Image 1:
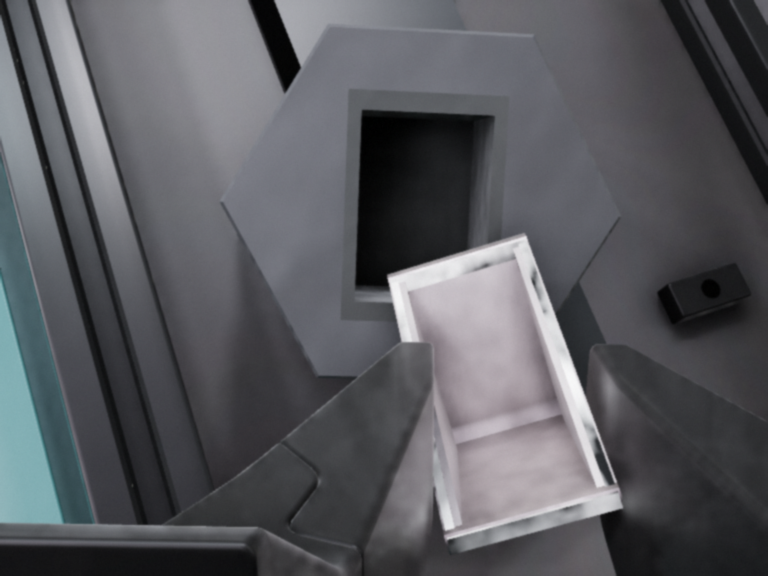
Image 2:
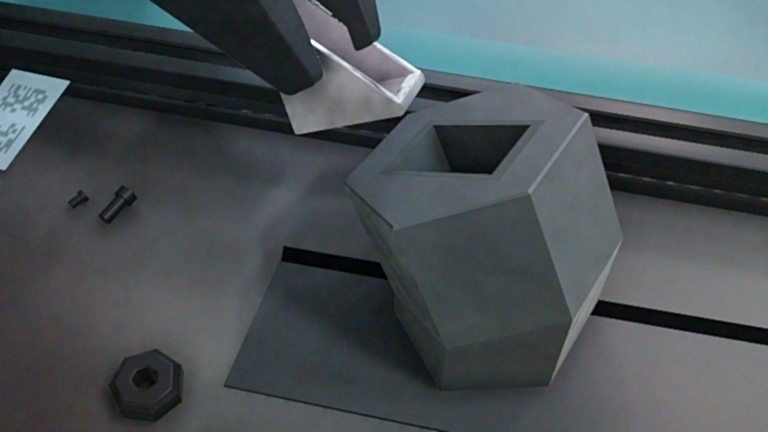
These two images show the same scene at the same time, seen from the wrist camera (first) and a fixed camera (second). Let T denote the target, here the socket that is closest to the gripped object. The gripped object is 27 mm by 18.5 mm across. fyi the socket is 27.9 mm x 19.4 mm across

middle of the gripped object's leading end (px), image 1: (484,349)
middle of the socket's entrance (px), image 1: (424,209)
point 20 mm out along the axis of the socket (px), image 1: (442,217)
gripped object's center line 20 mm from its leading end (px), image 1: (494,387)
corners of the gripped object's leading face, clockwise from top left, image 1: (388,273), (523,232), (580,425), (447,462)
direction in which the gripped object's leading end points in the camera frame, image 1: [0.06, -0.14, 0.99]
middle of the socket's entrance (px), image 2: (460,148)
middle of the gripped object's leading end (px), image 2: (361,108)
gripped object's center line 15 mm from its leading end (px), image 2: (341,47)
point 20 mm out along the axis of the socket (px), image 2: (432,73)
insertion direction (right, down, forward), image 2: [0.36, 0.79, 0.51]
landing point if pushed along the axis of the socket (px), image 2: (385,163)
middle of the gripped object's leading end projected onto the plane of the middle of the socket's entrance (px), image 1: (466,328)
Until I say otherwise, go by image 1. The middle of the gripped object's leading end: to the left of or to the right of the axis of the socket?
right
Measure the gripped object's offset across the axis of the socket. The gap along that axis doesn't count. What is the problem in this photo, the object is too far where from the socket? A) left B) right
B
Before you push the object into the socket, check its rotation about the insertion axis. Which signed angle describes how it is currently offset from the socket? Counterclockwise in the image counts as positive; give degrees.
+20°
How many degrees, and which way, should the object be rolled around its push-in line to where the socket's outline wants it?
20° clockwise.
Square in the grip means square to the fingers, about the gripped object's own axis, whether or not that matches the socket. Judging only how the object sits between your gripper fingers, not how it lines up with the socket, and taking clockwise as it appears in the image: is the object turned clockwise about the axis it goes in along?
No
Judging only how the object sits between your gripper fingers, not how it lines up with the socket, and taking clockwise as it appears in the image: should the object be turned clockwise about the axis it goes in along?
Yes
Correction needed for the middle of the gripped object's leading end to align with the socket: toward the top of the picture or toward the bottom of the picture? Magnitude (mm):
17.9 mm up
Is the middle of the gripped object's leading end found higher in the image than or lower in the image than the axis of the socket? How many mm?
17.9 mm lower
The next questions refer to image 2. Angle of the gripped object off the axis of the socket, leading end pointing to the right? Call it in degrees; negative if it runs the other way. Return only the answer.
-5
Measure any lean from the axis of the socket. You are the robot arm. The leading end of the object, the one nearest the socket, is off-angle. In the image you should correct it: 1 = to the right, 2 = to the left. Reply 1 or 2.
1
